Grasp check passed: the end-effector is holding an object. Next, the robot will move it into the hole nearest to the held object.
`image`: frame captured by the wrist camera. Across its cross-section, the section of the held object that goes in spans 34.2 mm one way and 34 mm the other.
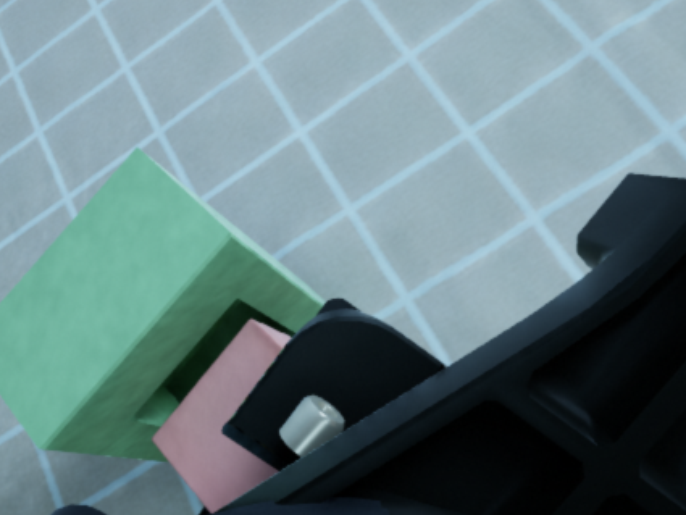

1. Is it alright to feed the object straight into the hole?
Not yet. Twist the object 3° clockwise, as seen from its tail end. Shift the object 2 mm away from the viewer. Then guide it straight in.
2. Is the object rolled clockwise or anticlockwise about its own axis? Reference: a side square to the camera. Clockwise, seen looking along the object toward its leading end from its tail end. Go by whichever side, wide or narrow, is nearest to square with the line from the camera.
anticlockwise
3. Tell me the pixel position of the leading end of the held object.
(237, 388)
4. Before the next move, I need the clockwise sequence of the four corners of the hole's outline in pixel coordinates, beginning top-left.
(237, 297), (296, 333), (206, 434), (129, 420)
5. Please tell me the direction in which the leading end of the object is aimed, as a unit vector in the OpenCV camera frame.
[-0.67, -0.59, 0.46]
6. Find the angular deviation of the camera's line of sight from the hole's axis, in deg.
64°
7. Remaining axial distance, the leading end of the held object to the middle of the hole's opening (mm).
7 mm
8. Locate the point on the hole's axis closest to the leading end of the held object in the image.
(238, 391)
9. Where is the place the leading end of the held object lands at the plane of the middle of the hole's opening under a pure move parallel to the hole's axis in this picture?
(219, 369)
